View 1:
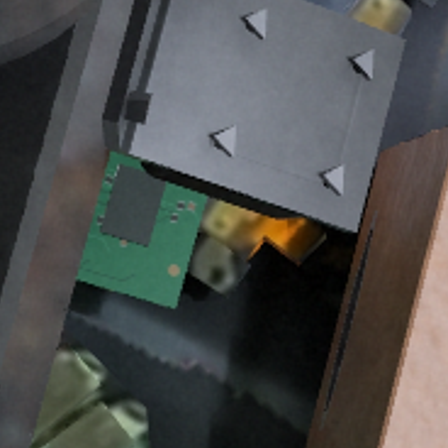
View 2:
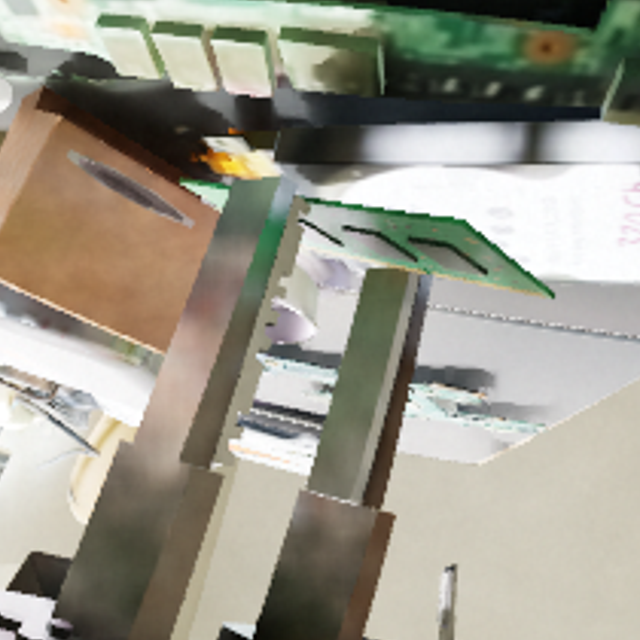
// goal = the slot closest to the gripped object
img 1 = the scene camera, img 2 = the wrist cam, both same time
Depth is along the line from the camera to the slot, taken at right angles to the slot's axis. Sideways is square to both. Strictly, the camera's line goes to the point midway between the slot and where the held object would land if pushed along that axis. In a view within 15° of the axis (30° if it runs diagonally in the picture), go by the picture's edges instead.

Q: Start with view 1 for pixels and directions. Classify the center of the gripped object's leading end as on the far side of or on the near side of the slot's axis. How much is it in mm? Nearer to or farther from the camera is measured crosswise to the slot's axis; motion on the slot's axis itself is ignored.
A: 6.2 mm to the far side
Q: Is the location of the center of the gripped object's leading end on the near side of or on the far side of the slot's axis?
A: Far side
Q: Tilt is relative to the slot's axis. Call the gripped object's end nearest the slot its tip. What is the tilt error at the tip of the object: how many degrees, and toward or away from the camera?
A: 5.4° toward the camera
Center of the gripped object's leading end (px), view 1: (200, 220)
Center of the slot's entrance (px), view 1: (348, 319)
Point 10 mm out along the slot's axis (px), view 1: (291, 302)
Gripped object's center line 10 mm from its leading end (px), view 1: (140, 202)
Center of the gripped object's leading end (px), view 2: (233, 212)
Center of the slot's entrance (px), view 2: (133, 191)
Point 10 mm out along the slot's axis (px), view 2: (152, 198)
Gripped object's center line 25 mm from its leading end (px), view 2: (314, 228)
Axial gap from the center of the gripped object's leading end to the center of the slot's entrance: 26.8 mm
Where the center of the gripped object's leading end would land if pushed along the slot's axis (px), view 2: (173, 190)
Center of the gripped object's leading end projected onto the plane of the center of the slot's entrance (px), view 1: (353, 267)
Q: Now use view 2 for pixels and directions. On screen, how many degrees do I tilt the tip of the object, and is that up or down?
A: 5.1°, up
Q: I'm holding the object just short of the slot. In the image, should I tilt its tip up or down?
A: Up
